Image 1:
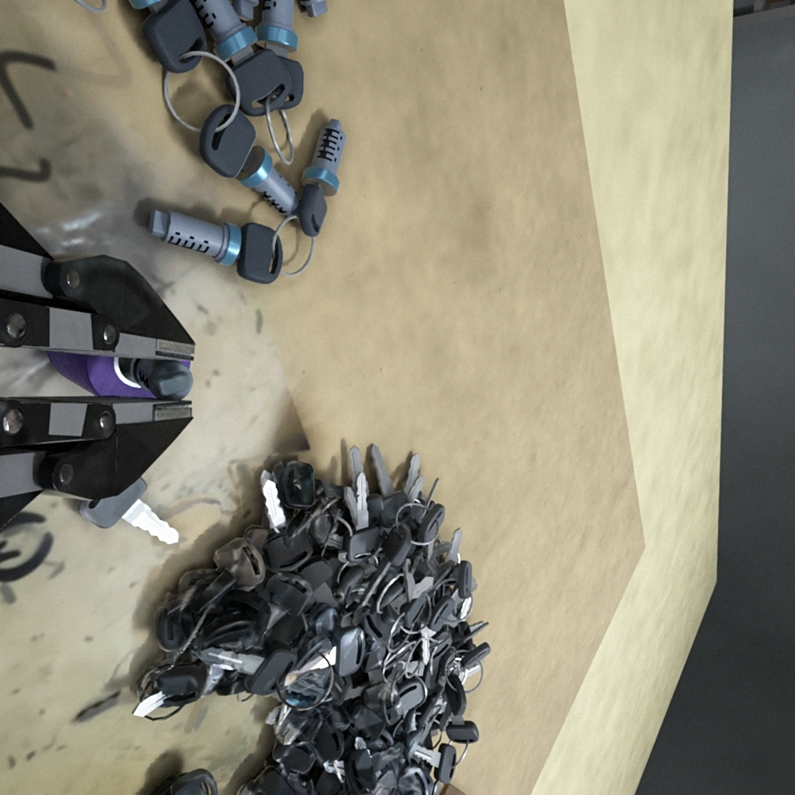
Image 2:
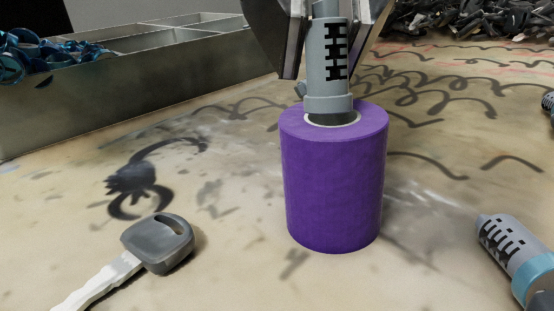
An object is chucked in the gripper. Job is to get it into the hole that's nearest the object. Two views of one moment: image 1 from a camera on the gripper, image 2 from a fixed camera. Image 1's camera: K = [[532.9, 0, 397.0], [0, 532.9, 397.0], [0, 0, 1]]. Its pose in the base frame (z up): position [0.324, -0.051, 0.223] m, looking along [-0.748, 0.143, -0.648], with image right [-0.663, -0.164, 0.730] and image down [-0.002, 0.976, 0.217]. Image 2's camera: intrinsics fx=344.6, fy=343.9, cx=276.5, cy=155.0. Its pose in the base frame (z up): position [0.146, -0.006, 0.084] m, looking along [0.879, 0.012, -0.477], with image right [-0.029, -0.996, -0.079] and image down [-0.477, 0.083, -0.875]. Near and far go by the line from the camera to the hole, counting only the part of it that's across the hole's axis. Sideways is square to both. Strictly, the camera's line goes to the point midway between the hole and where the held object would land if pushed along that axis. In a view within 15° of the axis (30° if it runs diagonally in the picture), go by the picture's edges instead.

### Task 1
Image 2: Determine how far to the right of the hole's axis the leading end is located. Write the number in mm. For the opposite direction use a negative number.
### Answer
-1
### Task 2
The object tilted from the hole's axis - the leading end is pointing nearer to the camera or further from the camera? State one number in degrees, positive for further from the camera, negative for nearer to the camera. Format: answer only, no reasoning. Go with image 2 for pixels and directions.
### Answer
-13
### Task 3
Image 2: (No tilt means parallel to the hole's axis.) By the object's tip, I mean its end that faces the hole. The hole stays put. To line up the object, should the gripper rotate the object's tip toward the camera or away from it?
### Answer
Rotate the tip 13° away from the camera.
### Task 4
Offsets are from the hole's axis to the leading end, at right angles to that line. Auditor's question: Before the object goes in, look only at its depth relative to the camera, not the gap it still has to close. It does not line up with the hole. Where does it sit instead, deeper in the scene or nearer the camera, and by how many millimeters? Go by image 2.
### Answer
Nearer the camera, 3 mm
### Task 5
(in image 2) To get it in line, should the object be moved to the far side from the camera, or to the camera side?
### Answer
To the far side from the camera, 3 mm.
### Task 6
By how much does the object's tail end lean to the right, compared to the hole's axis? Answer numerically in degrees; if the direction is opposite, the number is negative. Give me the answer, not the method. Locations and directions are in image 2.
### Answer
-1
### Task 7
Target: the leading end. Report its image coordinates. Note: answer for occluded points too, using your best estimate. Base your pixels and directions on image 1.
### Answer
(154, 368)
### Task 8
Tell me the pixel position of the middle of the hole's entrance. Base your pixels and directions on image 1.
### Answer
(142, 361)
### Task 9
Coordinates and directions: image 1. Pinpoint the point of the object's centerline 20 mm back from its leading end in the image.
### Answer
(167, 378)
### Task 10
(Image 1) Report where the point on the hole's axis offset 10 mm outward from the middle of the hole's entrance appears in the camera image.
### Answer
(155, 366)
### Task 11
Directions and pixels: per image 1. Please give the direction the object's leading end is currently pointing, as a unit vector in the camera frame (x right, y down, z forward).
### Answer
[-0.57, -0.20, 0.80]
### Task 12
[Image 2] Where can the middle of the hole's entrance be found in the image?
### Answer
(332, 115)
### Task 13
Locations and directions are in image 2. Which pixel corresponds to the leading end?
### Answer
(328, 110)
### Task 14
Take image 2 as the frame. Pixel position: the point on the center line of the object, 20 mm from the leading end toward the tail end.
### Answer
(326, 41)
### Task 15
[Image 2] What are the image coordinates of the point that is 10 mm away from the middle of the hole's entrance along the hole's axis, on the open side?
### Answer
(332, 85)
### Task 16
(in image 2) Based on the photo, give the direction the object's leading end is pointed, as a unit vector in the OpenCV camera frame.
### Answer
[0.07, 0.96, 0.27]
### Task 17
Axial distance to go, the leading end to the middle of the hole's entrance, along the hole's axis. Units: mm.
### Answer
3 mm
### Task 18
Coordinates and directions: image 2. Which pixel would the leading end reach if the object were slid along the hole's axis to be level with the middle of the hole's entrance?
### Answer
(328, 119)
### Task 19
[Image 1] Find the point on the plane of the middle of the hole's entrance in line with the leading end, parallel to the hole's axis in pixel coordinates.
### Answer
(150, 366)
